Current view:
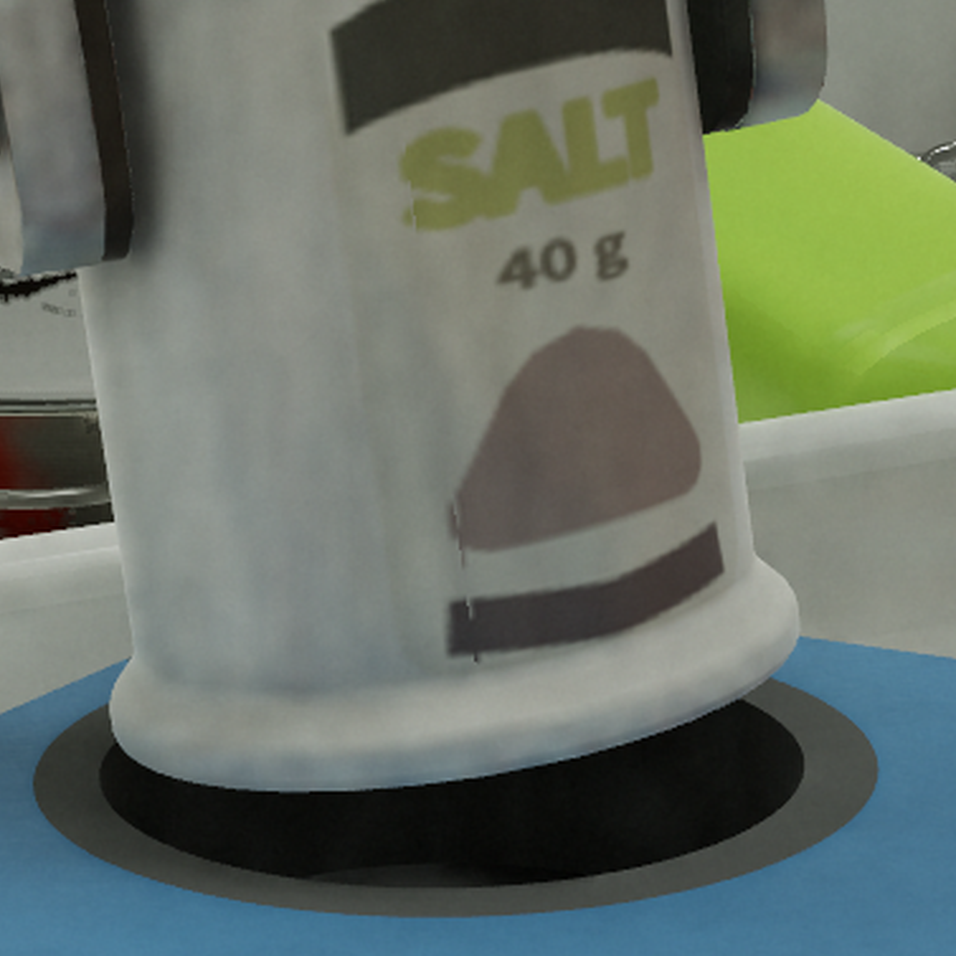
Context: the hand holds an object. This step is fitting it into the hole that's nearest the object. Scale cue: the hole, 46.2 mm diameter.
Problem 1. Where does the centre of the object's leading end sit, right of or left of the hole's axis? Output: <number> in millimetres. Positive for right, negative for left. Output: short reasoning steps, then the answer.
Leading end at (448, 686), hole at (443, 758)
Gap along the axis ≈ 5.3 mm
Pushed straight in, it lands at (448, 761)
Its miss has a component of 5.6 px right
Scale that way ≈ 15.18 px/mm
Offset = 5.6 / 15.18 = 0.4 mm
So: +0.4

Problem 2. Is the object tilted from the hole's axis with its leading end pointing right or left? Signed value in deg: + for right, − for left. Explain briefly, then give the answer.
Leading end at (448, 686)
30 mm back along its center line: (385, 228)
If it were straight, that would be at (447, 224)
The difference has a component of 62.2 px left
At about 16.33 px/mm, that's 62.2 / 16.33 = 3.8 mm
Its back end leans asin(3.8 / 30) = 7° that way, so its leading end points right
So: +7

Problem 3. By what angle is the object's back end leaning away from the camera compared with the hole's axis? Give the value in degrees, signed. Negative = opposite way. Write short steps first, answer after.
If it were straight, the object would be seen about 72° from end-on
It's seen about 75° from end-on
Its back end leans 75 - 72 = 3° away from the camera, so its leading end points towards the camera
So: +3

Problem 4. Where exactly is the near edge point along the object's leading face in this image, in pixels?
(447, 787)

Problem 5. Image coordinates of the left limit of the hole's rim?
(101, 764)

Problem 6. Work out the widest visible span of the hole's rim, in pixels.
701 px

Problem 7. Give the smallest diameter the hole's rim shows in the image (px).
233 px

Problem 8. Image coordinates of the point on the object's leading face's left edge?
(117, 734)

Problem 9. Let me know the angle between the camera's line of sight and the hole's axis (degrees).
70 deg

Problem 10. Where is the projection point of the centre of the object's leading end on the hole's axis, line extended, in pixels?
(442, 683)
